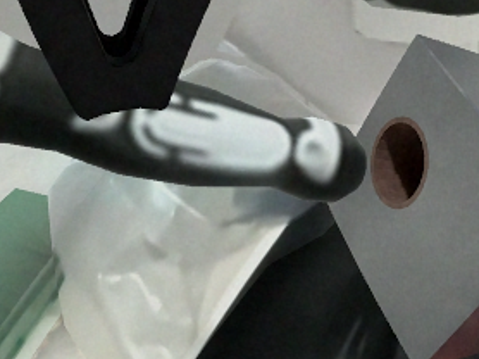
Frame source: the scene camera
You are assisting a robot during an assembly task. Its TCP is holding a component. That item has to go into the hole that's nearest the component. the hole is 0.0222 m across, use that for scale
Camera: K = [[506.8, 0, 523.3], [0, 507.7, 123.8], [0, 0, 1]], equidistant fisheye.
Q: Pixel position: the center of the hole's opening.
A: [397, 162]
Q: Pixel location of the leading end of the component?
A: [349, 166]
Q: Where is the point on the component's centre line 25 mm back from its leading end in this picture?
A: [265, 150]
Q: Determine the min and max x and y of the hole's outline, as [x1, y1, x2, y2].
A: [373, 122, 424, 203]
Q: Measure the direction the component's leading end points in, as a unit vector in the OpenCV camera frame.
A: [0.55, 0.20, 0.81]
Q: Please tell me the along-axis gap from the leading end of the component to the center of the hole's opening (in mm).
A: 15.1
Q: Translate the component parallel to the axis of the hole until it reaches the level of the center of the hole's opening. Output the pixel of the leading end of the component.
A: [394, 169]
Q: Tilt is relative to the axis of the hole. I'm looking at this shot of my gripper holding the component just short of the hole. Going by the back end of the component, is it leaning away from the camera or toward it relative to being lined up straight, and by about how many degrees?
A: Toward the camera, 3°
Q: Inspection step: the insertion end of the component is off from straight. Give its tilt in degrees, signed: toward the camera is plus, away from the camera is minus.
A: -3°
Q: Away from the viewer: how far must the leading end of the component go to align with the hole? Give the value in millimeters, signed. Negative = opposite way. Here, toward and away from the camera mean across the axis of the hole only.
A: -1.0
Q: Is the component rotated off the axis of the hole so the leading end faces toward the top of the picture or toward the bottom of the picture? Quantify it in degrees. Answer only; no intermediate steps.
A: 5 degrees down
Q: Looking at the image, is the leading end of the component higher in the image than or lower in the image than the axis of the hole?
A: lower
